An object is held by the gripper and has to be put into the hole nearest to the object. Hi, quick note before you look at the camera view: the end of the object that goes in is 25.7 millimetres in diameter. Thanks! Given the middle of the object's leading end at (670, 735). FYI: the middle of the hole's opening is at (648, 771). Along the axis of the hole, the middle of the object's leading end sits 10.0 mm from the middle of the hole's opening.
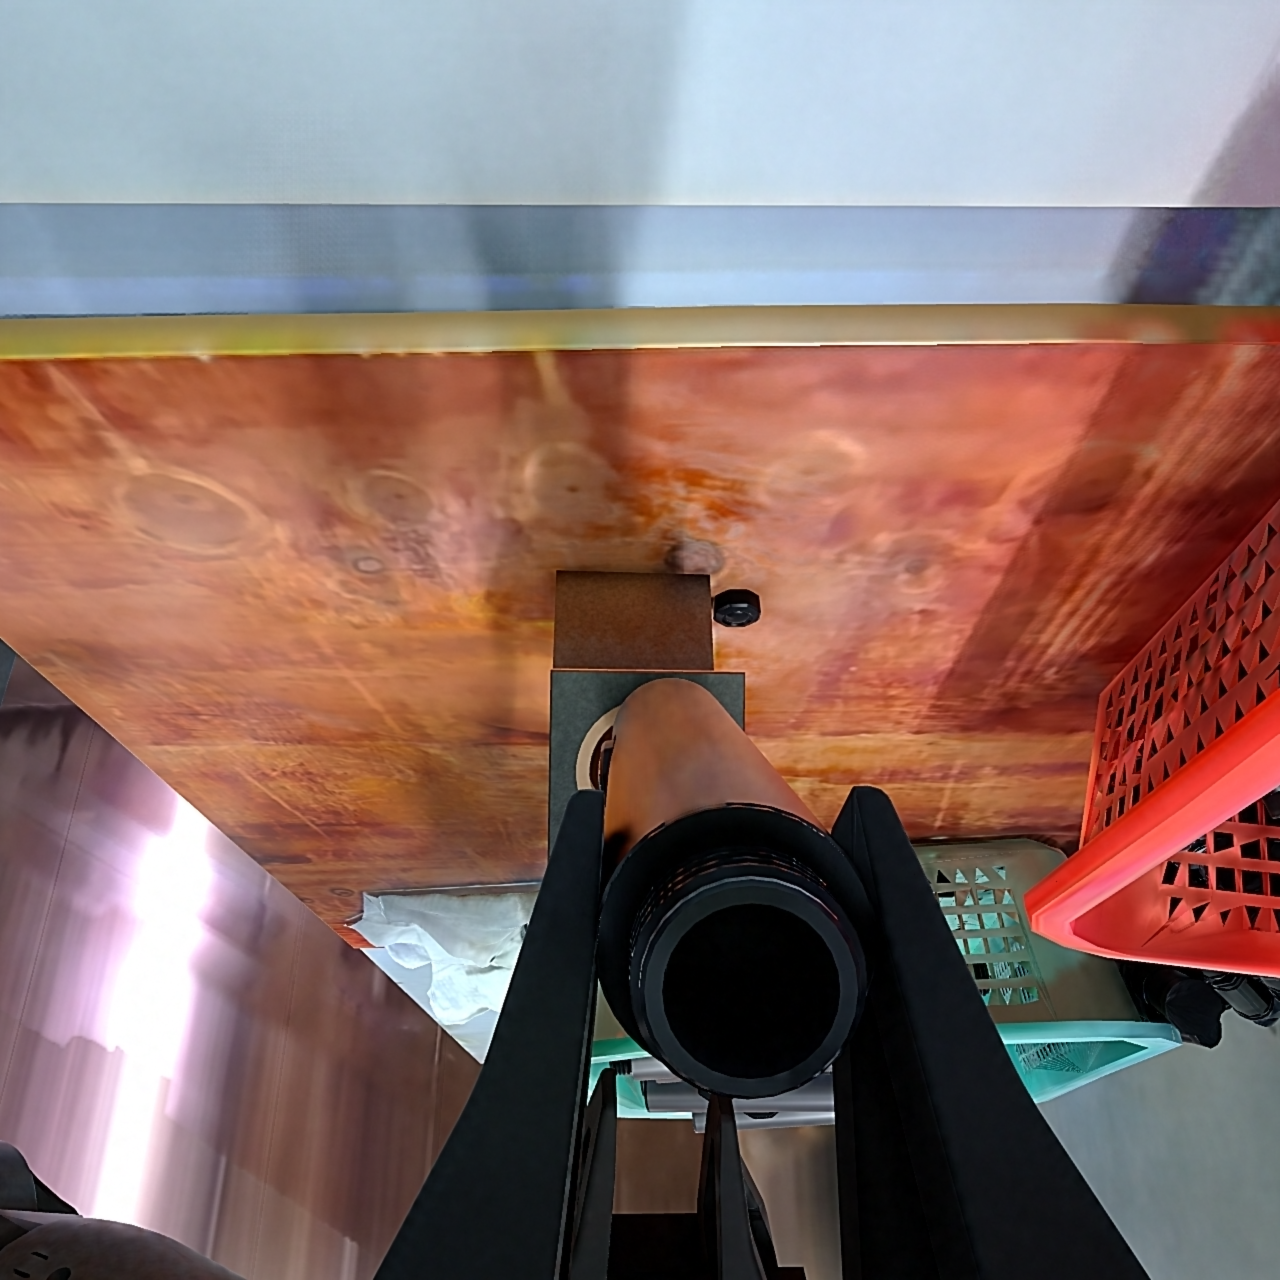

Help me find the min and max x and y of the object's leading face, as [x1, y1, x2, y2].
[612, 677, 728, 793]
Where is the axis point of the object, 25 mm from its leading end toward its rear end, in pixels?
(676, 752)
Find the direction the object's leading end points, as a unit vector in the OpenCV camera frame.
[-0.01, -0.05, 1.00]
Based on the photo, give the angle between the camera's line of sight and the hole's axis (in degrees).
7
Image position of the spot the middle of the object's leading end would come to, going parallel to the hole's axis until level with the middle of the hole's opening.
(666, 732)
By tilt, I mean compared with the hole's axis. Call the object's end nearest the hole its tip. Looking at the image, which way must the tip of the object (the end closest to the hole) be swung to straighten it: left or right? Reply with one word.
left
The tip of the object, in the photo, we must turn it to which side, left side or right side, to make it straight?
left
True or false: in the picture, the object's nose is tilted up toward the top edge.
True
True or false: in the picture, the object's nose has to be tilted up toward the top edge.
False
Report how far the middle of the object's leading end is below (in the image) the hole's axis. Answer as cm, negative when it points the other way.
-0.9
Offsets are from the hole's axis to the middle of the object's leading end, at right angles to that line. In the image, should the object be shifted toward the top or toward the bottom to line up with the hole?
Toward the bottom
